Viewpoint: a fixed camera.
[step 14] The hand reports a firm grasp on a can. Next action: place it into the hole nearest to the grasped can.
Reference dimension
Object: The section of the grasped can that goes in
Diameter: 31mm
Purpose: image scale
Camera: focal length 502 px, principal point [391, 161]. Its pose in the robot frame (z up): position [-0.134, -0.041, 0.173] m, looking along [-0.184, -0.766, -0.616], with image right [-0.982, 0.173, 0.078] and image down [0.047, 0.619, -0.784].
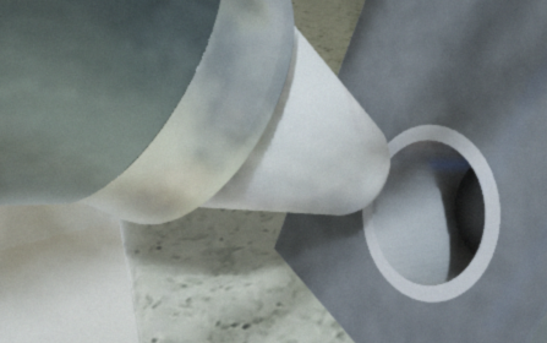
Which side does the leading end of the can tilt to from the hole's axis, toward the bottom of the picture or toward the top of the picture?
down
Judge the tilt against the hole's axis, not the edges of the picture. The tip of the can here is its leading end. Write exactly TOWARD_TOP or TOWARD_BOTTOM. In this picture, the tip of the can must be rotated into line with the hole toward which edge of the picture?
TOWARD_TOP
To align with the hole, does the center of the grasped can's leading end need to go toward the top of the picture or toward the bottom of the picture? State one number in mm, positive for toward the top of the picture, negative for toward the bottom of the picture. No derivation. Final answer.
-8.1
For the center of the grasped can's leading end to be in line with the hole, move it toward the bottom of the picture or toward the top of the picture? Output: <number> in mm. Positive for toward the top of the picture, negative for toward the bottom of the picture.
-8.1
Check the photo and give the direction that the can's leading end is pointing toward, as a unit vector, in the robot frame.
[-0.65, -0.32, -0.69]
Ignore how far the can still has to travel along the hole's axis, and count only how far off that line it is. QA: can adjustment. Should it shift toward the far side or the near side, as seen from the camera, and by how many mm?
Far side, 3.7 mm
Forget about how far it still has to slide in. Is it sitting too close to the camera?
Yes
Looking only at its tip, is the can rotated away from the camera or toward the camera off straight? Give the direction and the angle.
Away from the camera, 9°
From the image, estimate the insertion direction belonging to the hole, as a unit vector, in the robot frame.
[-0.80, -0.41, -0.44]
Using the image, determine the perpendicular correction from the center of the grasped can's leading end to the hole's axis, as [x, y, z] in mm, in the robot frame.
[2.8, 3.0, -7.9]
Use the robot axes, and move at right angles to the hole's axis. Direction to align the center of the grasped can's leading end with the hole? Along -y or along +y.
+y
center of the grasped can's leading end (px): [357, 171]
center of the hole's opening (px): [423, 212]
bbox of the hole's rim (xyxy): [372, 140, 485, 285]
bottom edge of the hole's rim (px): [422, 285]
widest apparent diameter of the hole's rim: 146 px
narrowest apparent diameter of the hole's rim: 112 px
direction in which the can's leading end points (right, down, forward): [0.53, 0.31, 0.79]
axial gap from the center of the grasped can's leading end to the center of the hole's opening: 24.5 mm
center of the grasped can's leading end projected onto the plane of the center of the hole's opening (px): [436, 176]
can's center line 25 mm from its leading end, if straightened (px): [238, 164]
